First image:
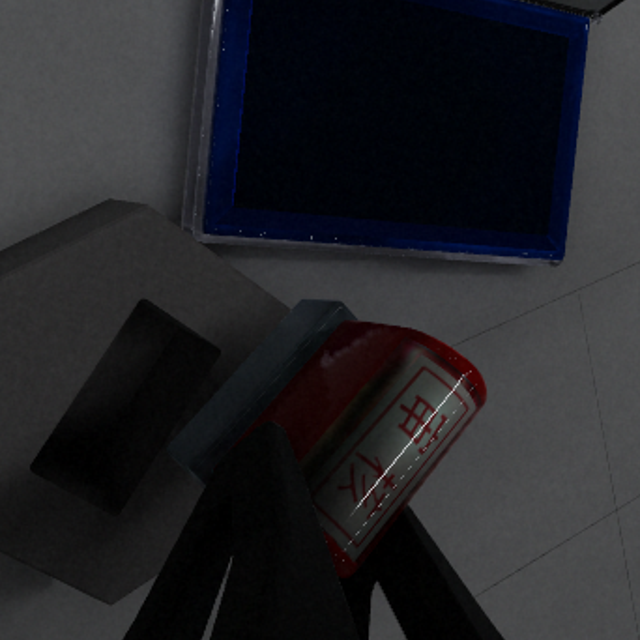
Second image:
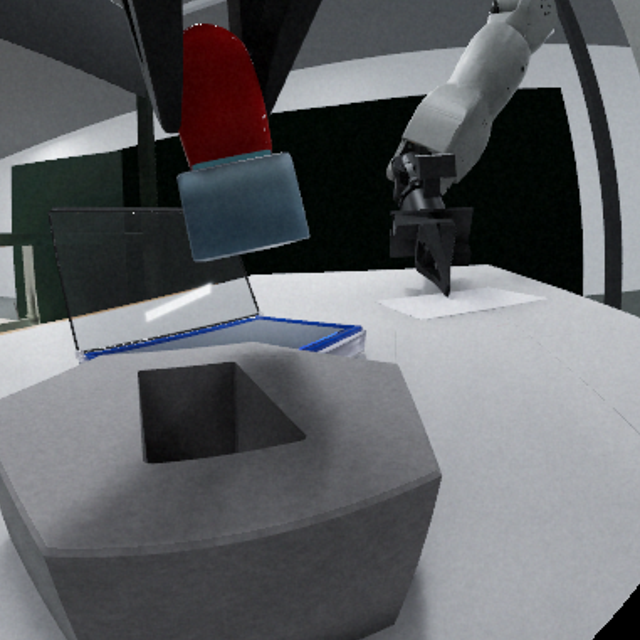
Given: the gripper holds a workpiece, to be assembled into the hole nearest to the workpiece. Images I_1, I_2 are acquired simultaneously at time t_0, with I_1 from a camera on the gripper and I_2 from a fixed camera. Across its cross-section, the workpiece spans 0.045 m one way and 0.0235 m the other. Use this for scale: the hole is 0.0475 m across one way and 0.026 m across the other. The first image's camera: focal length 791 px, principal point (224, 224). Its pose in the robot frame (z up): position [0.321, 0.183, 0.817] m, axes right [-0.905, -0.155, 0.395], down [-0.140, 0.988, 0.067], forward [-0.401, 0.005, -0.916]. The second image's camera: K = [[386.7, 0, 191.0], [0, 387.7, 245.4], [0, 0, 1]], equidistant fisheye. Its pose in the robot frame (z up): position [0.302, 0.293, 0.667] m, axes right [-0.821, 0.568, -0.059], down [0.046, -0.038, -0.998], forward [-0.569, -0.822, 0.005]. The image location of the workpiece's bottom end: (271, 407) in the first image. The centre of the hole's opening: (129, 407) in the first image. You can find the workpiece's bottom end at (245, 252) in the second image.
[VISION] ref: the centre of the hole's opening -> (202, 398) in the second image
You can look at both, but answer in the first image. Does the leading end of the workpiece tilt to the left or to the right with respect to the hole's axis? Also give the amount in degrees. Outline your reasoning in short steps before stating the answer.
Leading end at (271, 407)
50 mm back along its center line: (393, 455)
If it were straight, that would be at (411, 493)
The difference has a component of 17.1 px to the left
At about 5.28 px/mm, that's 17.1 / 5.28 = 3.2 mm
Its rear end leans asin(3.2 / 50) = 4° that way, so its leading end points to the right
Final answer: 4° right
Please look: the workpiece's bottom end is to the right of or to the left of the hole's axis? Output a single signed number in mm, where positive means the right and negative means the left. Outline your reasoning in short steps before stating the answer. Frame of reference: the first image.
Leading end at (271, 407), hole at (129, 407)
Gap along the axis ≈ 29.2 mm
Pushed straight in, it lands at (219, 375)
Its miss has a component of 90.7 px to the right
Scale that way ≈ 3.85 px/mm
Offset = 90.7 / 3.85 = 23.6 mm
Final answer: 23.6
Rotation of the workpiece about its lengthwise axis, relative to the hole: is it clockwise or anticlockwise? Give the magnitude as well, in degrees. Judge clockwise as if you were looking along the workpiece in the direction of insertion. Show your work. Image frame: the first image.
Across its leading end, its midline runs from (201, 487) to (336, 333)
Matched to the hole, that would run from (218, 500) to (321, 319)
So it's rolled about 13° clockwise
Final answer: 13° clockwise
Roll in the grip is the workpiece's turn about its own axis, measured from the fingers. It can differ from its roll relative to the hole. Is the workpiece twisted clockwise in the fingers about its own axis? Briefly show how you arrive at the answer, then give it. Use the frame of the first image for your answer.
Across its leading end, its midline runs from (201, 487) to (336, 333)
Square in the fingers, that would run from (219, 501) to (320, 318)
So it's rolled about 13° clockwise
Final answer: yes
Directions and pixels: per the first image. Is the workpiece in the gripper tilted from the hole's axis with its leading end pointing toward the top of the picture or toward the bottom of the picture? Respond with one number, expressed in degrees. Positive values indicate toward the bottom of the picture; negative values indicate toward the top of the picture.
8
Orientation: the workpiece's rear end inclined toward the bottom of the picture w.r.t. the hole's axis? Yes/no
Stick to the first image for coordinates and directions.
no
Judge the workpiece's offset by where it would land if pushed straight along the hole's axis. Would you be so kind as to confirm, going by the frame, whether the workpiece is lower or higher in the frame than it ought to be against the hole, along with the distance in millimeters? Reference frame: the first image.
Higher, 5.4 mm
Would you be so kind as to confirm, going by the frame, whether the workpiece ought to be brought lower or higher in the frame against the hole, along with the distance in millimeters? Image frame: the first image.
Lower, 5.4 mm
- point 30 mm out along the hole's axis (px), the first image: (171, 447)
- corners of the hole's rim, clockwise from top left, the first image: (142, 296), (222, 350), (117, 517), (27, 469)
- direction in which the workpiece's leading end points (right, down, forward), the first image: [-0.33, 0.07, 0.94]
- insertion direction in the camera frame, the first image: [-0.40, -0.07, 0.92]
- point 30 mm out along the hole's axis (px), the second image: (193, 253)
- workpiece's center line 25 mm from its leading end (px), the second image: (224, 156)
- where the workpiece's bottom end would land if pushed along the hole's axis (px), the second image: (250, 365)
